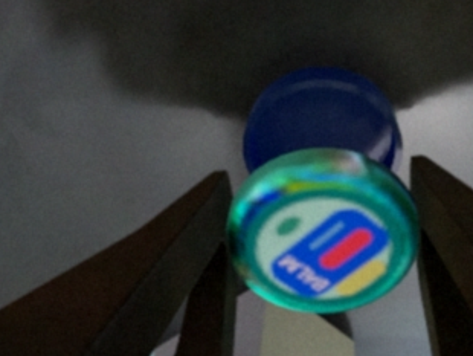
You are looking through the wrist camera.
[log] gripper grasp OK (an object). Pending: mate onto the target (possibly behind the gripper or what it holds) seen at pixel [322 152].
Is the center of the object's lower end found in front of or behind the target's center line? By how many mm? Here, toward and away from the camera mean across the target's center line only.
4 mm behind
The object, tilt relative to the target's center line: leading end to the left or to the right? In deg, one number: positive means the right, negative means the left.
-2
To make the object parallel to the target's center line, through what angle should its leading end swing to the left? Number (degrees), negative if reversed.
-2
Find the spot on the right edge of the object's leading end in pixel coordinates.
(417, 228)
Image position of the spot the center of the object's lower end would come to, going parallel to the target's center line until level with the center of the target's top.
(324, 168)
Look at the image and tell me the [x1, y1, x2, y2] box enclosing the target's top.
[242, 79, 403, 215]
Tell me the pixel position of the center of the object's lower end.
(323, 228)
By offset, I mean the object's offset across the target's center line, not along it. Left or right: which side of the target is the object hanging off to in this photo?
right
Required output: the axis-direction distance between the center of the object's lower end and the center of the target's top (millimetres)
20
